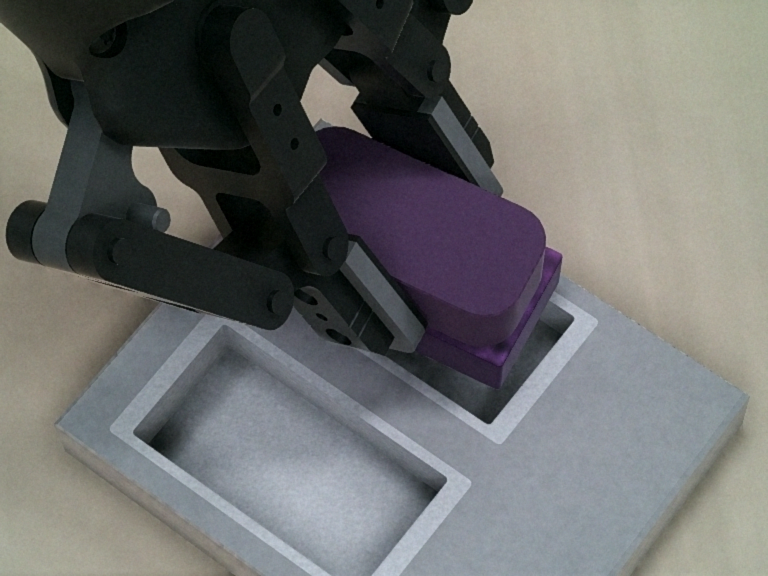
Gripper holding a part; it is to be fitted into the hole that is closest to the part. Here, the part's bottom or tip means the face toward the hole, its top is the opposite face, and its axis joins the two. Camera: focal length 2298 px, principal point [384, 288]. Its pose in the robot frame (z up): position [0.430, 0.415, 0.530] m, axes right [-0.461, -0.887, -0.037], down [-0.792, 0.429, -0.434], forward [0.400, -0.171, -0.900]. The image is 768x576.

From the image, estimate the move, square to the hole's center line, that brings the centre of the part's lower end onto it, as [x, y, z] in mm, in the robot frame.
[-4.0, -0.7, 0.0]

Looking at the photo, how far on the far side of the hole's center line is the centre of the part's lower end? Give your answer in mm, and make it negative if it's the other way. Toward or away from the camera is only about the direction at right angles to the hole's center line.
3.3

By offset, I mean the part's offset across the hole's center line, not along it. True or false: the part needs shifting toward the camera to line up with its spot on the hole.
True

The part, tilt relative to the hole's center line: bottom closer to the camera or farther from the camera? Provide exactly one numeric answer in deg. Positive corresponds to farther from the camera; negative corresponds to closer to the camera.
2

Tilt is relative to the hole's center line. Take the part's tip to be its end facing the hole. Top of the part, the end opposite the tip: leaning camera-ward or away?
Camera-ward

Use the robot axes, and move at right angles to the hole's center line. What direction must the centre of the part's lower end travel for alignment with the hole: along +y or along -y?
-y

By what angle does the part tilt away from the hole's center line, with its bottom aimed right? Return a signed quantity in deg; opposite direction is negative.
-2

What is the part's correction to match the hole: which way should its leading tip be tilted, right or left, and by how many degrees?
Right, 2 degrees

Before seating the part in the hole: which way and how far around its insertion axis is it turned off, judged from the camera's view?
counterclockwise 10°

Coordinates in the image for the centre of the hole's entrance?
[419, 296]

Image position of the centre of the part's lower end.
[408, 279]

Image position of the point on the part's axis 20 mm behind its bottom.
[408, 242]

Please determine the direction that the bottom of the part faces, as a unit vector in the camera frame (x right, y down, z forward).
[0.01, 0.41, 0.91]

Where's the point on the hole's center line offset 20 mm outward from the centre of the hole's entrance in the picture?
[417, 258]

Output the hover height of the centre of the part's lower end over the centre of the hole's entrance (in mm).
2.6

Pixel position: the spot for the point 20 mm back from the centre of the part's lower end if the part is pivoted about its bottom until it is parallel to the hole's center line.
[406, 240]
